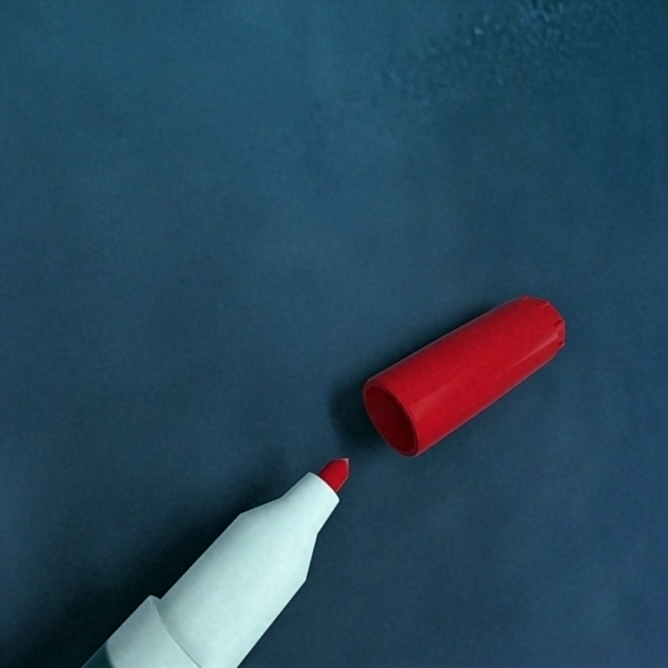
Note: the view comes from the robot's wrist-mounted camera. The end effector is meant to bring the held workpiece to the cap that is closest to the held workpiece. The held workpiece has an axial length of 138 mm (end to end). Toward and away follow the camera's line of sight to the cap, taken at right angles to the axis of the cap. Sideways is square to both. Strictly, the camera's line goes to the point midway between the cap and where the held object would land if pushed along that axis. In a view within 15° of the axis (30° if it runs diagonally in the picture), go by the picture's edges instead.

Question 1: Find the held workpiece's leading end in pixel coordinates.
(348, 458)
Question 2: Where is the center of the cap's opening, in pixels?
(388, 419)
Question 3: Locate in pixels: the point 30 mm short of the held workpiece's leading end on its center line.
(215, 612)
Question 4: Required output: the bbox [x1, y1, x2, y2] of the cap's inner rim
[366, 385, 414, 452]
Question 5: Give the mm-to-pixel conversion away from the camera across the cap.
2.1
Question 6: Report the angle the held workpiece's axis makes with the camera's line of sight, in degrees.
73.7°
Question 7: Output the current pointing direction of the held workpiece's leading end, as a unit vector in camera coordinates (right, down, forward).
[0.65, -0.62, 0.44]
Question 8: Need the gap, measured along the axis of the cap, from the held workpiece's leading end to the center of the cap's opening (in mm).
12.3 mm
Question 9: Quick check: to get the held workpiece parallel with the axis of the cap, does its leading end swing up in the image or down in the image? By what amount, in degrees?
Down, 15.4°
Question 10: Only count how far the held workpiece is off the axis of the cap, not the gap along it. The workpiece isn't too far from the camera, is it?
No, it isn't.
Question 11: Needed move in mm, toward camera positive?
-4.2 mm
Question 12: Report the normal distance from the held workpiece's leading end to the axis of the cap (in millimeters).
4.6 mm
